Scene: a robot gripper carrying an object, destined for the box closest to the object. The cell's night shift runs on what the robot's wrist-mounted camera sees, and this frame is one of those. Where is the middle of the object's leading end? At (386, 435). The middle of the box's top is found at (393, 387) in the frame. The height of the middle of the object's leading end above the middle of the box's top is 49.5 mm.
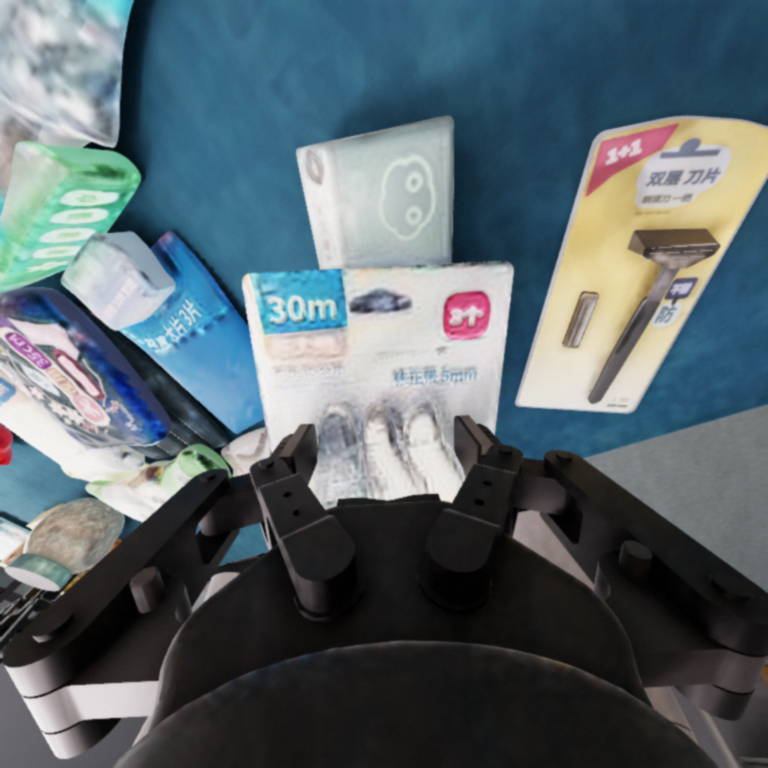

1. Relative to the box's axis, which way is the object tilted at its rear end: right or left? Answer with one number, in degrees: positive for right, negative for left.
6
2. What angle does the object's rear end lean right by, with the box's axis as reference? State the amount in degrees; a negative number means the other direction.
6
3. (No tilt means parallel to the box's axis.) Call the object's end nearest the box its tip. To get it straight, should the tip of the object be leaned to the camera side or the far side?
Lean it 18° to the camera side.
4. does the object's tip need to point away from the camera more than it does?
no
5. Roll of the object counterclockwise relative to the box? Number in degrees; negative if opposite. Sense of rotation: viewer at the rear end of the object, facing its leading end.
-2
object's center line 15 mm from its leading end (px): (387, 448)
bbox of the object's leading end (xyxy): [240, 260, 511, 567]
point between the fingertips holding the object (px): (385, 434)
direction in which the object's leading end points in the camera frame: [-0.03, -0.25, 0.97]
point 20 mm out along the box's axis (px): (391, 403)
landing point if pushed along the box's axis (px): (393, 387)
